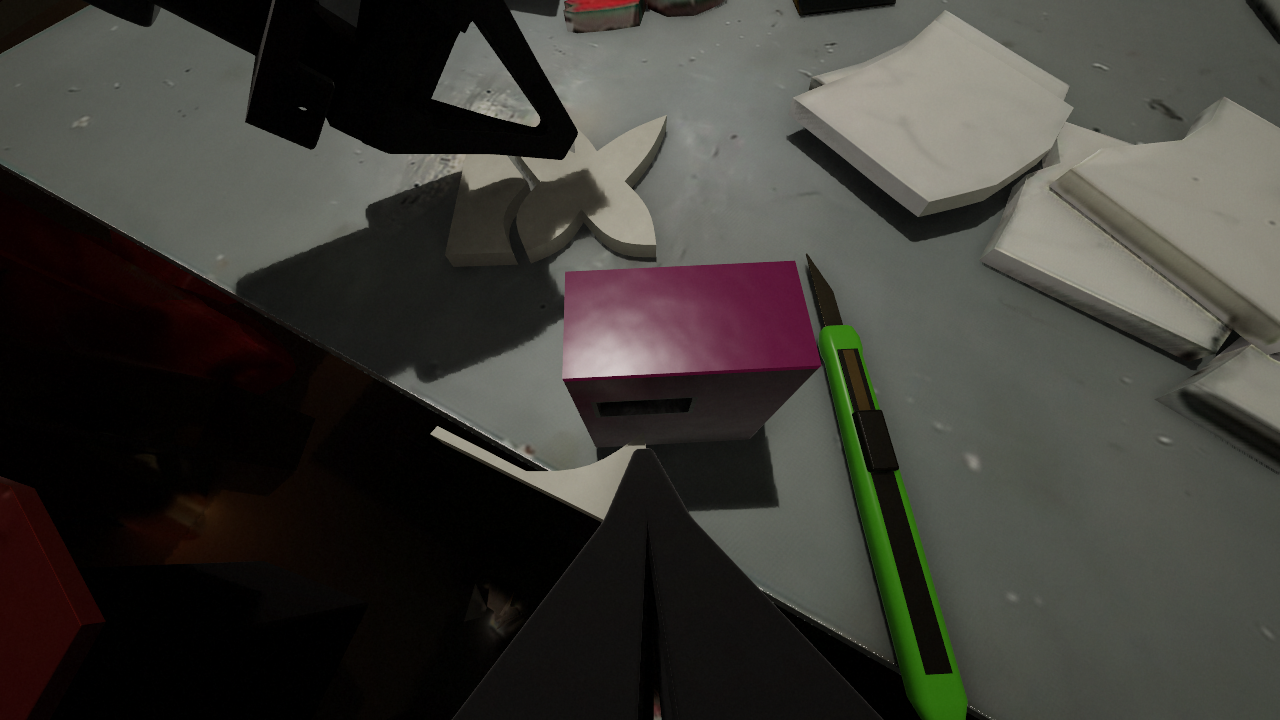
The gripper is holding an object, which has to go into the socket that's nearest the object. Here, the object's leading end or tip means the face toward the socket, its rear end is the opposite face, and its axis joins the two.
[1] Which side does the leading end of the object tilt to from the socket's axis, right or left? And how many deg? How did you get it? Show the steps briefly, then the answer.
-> Leading end at (644, 436)
10 mm back along its center line: (629, 467)
If it were straight, that would be at (646, 471)
The difference has a component of 16.1 px left
At about 3.5 px/mm, that's 16.1 / 3.5 = 4.6 mm
Its rear end leans asin(4.6 / 10) = 27° that way, so its leading end points right
Answer: 27° right

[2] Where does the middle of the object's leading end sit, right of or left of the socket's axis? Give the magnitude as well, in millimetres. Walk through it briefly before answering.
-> Leading end at (644, 436), socket at (644, 407)
Gap along the axis ≈ 6.0 mm
Pushed straight in, it lands at (642, 417)
Its miss has a component of 2.0 px left
Scale that way ≈ 3.42 px/mm
Offset = 2.0 / 3.42 = 0.6 mm
Answer: 0.6 mm left

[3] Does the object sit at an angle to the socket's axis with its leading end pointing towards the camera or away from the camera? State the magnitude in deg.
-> 6° away

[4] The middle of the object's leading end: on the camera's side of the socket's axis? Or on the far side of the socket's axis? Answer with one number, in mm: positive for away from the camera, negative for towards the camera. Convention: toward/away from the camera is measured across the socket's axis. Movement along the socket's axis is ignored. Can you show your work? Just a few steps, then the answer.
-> Leading end at (644, 436), socket at (644, 407)
Gap along the axis ≈ 6.0 mm
Pushed straight in, it lands at (642, 417)
Its miss has a component of 9.2 px away from the camera
Scale that way ≈ 1.01 px/mm
Offset = 9.2 / 1.01 = 9.1 mm
Answer: 9.1

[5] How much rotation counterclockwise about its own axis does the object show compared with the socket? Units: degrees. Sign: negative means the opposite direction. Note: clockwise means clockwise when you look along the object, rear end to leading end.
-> 1

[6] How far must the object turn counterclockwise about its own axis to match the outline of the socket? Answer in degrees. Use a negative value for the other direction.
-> -1
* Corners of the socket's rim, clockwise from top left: (596, 402), (692, 397), (688, 412), (600, 416)
